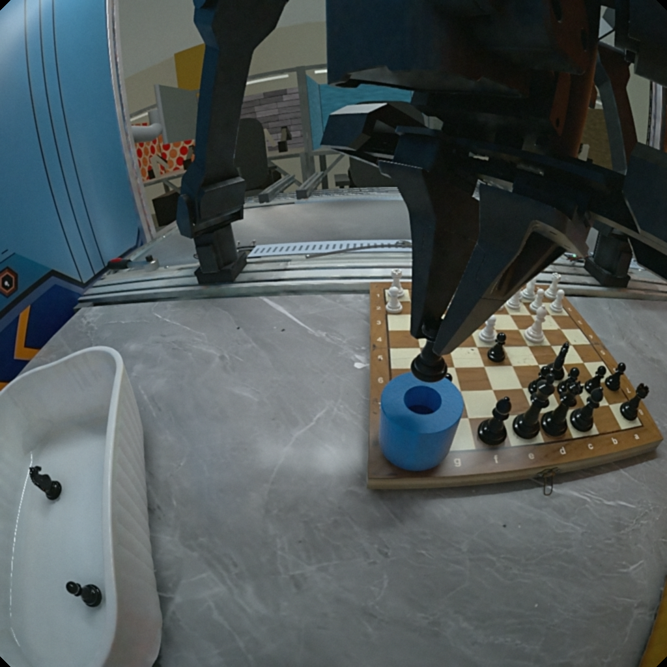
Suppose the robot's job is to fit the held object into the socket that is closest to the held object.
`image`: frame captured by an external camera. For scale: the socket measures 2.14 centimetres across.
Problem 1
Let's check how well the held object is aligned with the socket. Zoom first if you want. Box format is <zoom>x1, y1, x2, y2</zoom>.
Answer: <zoom>330, 290, 520, 480</zoom>
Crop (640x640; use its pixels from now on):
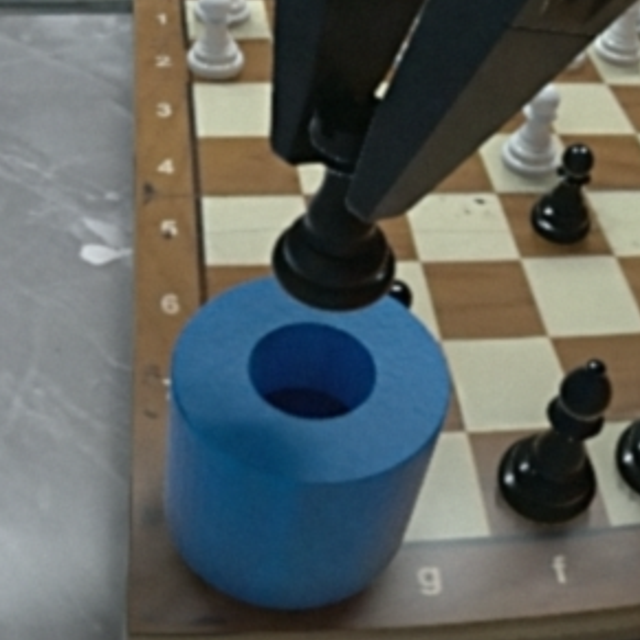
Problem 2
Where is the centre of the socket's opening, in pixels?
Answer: (312, 369)
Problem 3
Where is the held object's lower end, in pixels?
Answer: (332, 271)
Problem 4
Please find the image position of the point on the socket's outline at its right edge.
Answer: (376, 379)
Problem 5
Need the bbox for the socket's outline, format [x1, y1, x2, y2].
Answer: [247, 322, 376, 419]
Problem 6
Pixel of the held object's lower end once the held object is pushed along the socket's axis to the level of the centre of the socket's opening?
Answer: (313, 383)
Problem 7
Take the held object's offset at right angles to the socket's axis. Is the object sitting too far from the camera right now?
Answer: No
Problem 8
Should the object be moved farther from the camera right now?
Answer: Yes
